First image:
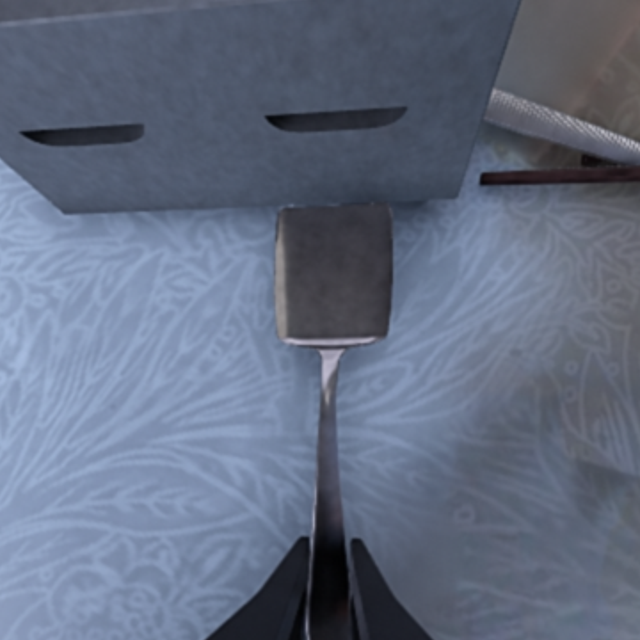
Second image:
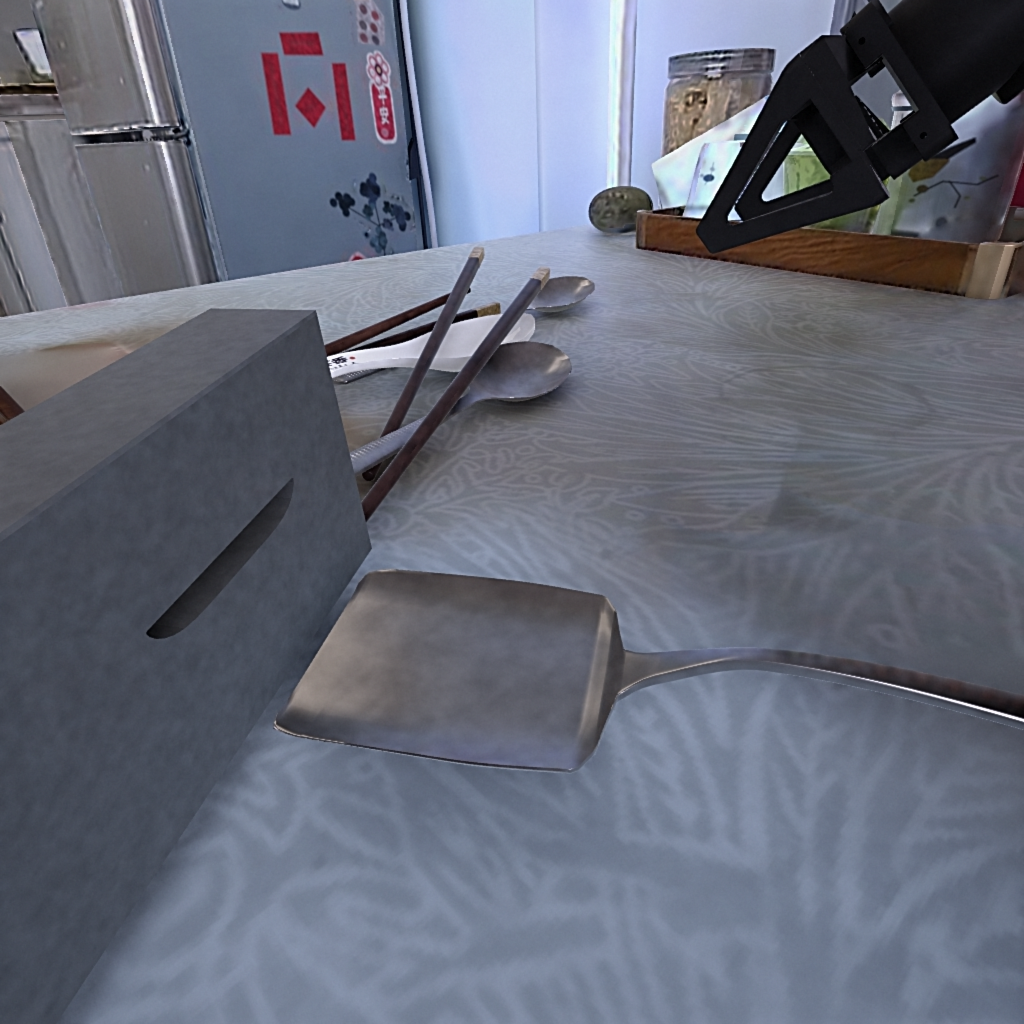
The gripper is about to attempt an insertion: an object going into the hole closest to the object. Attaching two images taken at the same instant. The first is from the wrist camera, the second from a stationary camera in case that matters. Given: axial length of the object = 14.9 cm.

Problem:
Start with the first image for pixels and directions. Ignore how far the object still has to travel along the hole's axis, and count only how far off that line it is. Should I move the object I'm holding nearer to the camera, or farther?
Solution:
I should move it nearer.
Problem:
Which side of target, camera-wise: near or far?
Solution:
Far.
